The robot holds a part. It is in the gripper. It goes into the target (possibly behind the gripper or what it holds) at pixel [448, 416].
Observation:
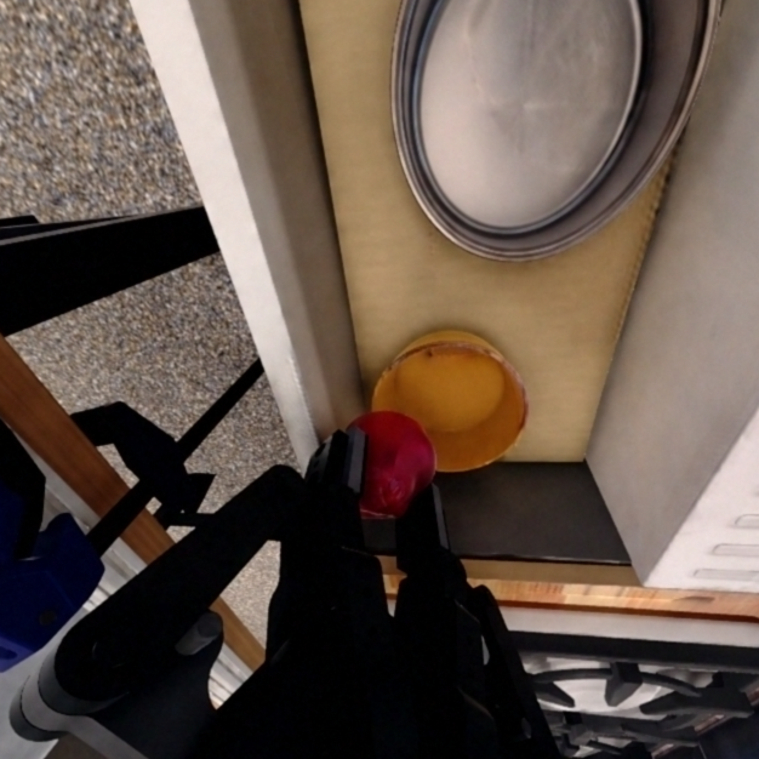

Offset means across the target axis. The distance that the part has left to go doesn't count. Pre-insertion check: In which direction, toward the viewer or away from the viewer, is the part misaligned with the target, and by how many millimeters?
Away from the viewer, 4.2 mm
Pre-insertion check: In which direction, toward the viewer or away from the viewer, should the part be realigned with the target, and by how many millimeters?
Toward the viewer, 4.2 mm
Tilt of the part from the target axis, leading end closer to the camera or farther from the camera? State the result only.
farther
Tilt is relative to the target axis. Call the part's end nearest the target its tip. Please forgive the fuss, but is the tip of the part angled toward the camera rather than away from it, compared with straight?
No
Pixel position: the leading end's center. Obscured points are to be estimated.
(387, 447)
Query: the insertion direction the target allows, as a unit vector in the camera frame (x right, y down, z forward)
[0.11, -0.64, 0.76]
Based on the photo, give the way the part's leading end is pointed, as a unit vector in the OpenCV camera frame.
[0.11, -0.57, 0.82]
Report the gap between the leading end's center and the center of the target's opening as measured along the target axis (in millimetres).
27.0
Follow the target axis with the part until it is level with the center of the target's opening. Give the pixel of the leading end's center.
(394, 416)
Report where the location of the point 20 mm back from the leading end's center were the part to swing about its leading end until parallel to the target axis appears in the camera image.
(380, 476)
